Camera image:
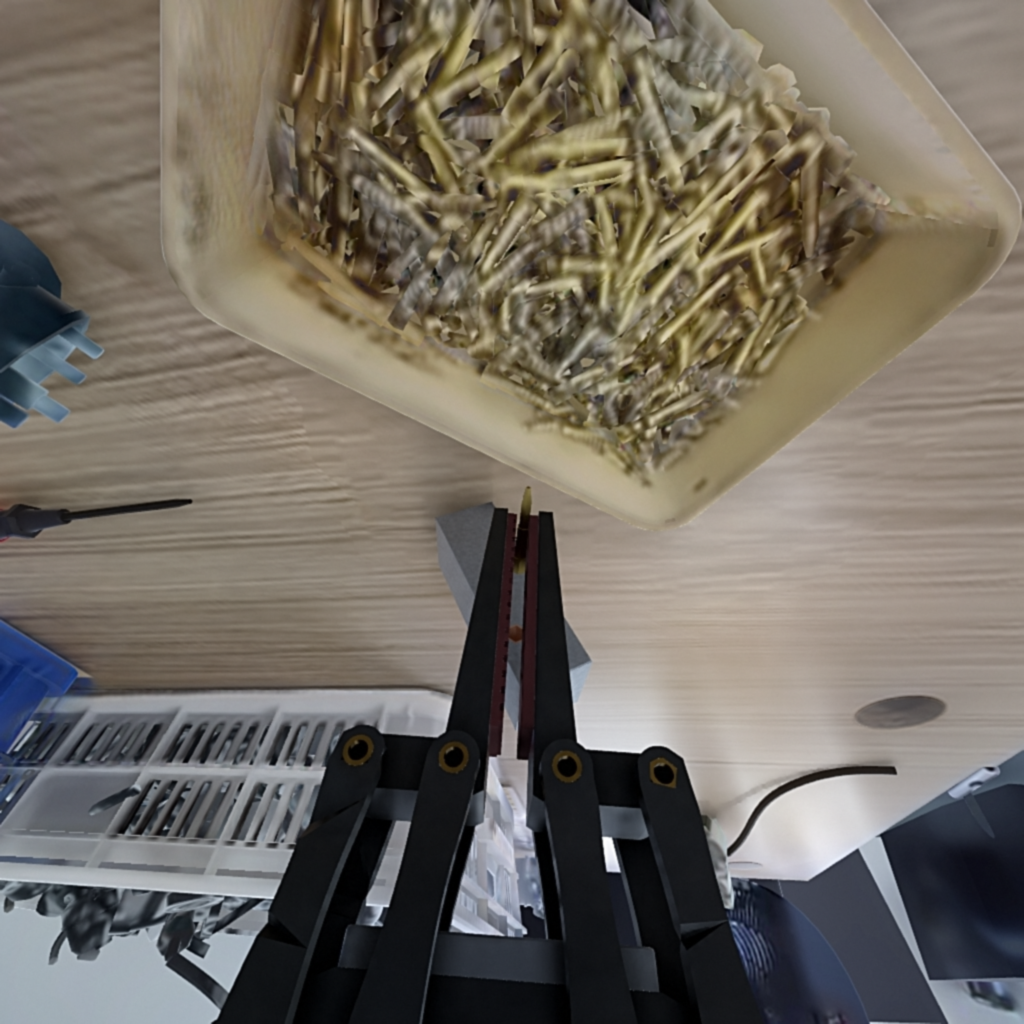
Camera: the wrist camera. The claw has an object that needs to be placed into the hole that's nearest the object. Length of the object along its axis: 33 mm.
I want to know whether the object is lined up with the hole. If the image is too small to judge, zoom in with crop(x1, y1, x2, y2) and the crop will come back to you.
crop(410, 500, 600, 690)
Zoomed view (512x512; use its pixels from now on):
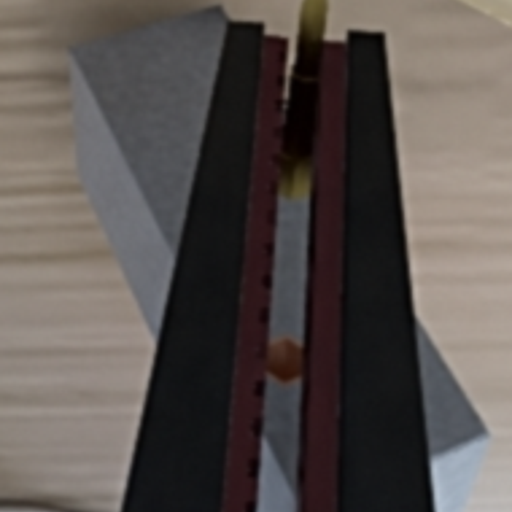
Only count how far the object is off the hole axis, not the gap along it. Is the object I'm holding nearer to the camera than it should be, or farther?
It's farther than it should be.
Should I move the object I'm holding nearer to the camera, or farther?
I should move it nearer.
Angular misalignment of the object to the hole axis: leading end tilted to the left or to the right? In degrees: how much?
0°
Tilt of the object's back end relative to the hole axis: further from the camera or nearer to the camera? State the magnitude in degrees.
Further, 16°
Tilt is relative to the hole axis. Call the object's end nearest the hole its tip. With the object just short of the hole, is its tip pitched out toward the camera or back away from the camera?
Out toward the camera
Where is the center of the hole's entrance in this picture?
(285, 360)
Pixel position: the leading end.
(292, 186)
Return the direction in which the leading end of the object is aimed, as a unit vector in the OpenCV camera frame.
[-0.09, 0.87, 0.49]
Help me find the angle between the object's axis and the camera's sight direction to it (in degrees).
54°
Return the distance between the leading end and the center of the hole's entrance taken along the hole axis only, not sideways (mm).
31.7 mm
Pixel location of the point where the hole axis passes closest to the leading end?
(302, 232)
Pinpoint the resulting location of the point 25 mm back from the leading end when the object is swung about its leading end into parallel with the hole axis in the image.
(307, 57)
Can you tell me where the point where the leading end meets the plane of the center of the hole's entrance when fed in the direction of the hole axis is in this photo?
(277, 316)
